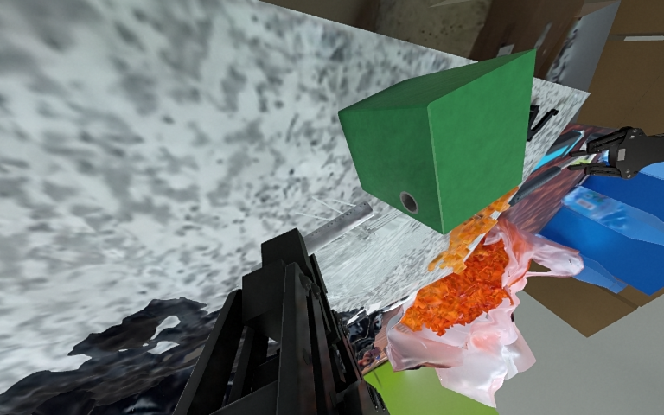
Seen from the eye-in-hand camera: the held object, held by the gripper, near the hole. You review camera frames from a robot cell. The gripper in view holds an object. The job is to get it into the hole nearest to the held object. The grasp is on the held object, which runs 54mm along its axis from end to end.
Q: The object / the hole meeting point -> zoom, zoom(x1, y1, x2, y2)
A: zoom(310, 140, 460, 290)
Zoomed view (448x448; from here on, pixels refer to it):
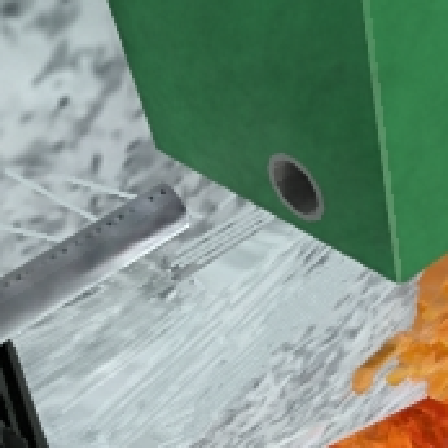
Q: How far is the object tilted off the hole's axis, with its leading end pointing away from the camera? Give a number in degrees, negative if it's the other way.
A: 0
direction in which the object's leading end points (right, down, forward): [0.85, -0.49, 0.19]
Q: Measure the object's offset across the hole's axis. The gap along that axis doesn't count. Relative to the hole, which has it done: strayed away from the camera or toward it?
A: away
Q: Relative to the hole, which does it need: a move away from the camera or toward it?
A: toward
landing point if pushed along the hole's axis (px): (253, 157)
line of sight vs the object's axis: 71°
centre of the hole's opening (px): (294, 187)
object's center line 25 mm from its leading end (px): (29, 292)
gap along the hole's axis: 14.8 mm
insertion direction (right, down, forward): [0.85, -0.49, 0.18]
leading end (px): (173, 204)
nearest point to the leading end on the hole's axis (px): (210, 239)
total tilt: 1°
